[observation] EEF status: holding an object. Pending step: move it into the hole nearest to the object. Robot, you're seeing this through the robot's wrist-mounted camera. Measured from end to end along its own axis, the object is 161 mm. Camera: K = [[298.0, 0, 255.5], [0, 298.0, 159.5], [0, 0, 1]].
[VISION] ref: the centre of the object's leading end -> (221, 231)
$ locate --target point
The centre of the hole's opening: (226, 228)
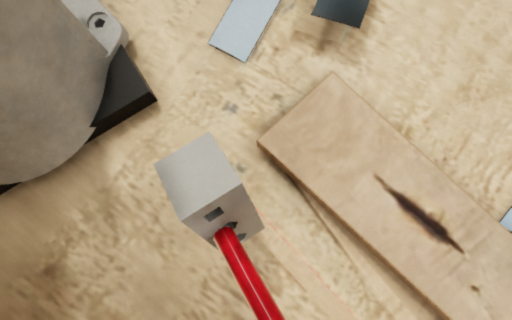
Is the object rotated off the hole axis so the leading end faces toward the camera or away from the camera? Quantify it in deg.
toward, 1°

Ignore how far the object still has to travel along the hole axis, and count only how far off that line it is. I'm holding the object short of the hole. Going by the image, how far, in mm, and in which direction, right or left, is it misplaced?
2.7 mm, left
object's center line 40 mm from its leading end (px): (268, 316)
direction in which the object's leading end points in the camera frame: [-0.51, -0.71, 0.48]
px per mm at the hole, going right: 2.2

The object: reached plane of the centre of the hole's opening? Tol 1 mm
yes
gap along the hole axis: 0.4 mm
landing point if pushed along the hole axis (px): (221, 230)
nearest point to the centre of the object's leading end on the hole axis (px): (227, 229)
